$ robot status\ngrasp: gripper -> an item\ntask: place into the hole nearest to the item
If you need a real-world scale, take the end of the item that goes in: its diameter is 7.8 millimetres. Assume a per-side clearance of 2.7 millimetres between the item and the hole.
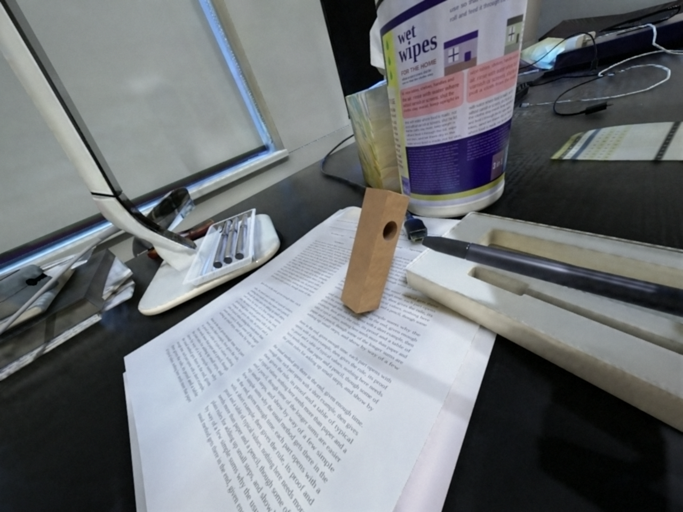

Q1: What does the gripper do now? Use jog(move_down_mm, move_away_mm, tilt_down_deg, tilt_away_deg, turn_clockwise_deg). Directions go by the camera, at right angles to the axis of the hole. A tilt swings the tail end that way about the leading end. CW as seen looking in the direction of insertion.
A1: jog(0.6, 10.0, 4, -13, 0)
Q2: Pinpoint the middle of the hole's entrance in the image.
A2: [390, 231]
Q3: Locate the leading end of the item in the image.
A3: [422, 240]
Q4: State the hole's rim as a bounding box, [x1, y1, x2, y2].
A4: [382, 220, 397, 241]
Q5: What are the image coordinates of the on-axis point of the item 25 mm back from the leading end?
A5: [476, 253]
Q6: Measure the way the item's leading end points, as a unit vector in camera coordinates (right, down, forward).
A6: [-0.76, -0.28, 0.58]
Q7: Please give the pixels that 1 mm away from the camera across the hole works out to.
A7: 1.0
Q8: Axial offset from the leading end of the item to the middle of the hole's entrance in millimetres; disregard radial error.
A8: 29.8 mm
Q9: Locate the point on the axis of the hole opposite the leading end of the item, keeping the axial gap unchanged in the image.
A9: [431, 244]
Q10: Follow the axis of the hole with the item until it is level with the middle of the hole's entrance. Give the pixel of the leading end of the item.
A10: [380, 227]
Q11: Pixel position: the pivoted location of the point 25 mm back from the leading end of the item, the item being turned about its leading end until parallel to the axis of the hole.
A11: [472, 255]
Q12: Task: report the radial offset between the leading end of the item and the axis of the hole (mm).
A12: 10.0 mm
